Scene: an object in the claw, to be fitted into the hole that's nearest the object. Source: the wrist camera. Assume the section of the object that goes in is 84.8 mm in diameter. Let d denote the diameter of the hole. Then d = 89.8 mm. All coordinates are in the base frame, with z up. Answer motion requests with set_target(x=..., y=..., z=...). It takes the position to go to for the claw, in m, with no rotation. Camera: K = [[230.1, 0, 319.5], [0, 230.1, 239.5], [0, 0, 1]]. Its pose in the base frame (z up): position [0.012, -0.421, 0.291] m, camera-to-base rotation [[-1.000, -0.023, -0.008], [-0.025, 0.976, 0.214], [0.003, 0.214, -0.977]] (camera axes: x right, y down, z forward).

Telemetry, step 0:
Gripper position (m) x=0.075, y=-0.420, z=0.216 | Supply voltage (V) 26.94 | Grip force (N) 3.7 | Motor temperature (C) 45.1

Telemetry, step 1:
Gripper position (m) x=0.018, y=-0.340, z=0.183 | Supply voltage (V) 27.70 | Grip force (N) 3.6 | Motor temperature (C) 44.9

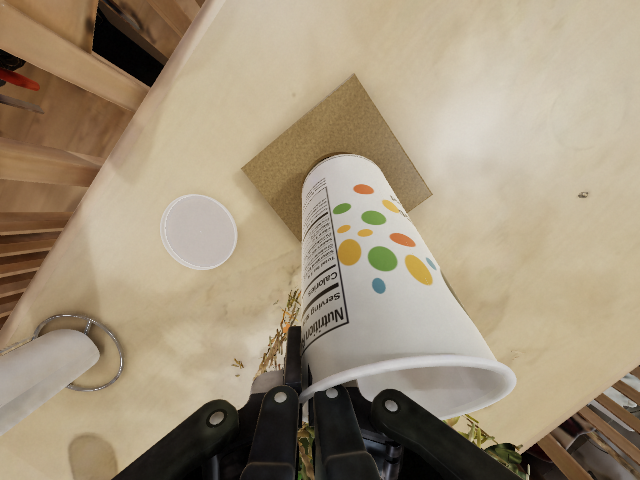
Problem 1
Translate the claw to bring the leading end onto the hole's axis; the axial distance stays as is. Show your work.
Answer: Now at x=0.018, y=-0.340, z=0.183
Move by x=0.001, y=-0.001, z=0.000
x: 0.018 + 0.001 = 0.019
y: -0.340 - 0.001 = -0.341
z: 0.183 + 0.000 = 0.183
=> set_target(x=0.019, y=-0.341, z=0.183)
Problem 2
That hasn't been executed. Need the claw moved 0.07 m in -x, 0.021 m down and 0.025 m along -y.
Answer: set_target(x=-0.052, y=-0.365, z=0.162)
